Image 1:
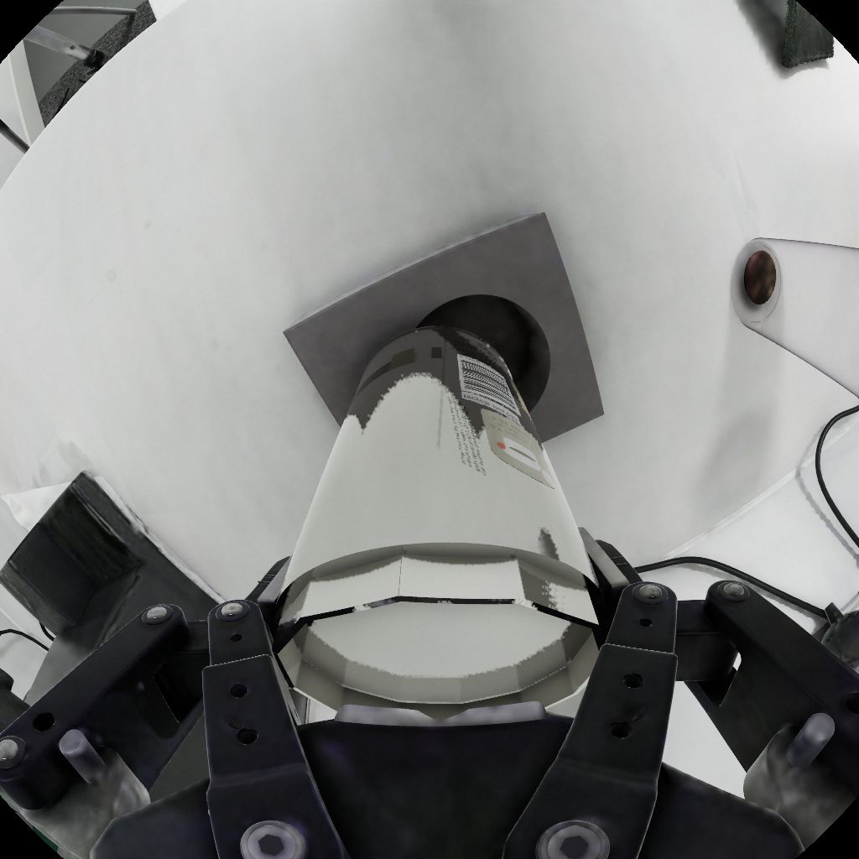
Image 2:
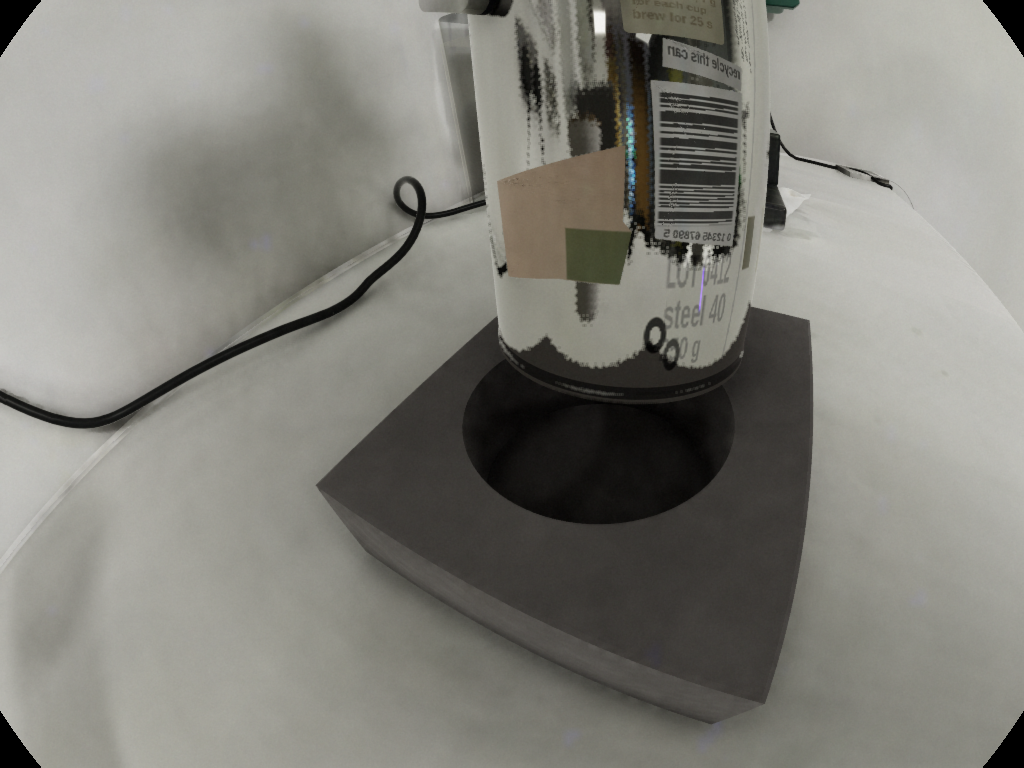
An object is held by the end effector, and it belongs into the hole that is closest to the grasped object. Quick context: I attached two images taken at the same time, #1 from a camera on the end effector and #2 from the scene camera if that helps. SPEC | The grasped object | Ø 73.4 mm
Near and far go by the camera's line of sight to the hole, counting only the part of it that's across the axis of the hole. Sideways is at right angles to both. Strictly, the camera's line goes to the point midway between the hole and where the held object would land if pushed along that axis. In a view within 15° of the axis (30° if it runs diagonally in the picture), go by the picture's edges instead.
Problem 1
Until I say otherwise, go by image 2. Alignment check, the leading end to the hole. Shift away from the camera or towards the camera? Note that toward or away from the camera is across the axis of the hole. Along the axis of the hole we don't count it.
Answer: Towards
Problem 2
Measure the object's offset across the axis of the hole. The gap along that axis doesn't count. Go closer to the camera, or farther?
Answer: Closer.
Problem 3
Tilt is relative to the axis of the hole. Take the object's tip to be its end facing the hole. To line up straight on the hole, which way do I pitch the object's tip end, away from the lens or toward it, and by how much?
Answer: Away from the lens, 5°
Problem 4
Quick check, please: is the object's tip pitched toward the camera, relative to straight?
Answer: Yes
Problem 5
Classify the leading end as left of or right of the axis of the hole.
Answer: Right
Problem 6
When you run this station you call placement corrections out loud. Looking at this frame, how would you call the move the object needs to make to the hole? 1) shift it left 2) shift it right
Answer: 1
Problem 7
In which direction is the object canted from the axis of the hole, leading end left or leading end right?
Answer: Left
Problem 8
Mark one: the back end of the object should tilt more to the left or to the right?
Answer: left
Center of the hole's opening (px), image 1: (478, 370)
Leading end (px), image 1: (436, 402)
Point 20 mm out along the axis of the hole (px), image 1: (488, 385)
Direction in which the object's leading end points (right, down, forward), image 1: [0.01, -0.50, 0.87]
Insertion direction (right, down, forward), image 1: [-0.09, -0.47, 0.88]
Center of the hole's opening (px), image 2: (598, 405)
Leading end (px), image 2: (621, 330)
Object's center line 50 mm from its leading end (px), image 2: (624, 158)
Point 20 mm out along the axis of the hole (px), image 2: (597, 343)
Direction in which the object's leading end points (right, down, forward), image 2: [0.08, 0.83, 0.56]
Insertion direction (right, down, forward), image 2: [0.14, 0.77, 0.62]
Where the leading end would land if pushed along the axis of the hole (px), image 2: (621, 354)
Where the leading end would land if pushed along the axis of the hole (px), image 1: (434, 394)
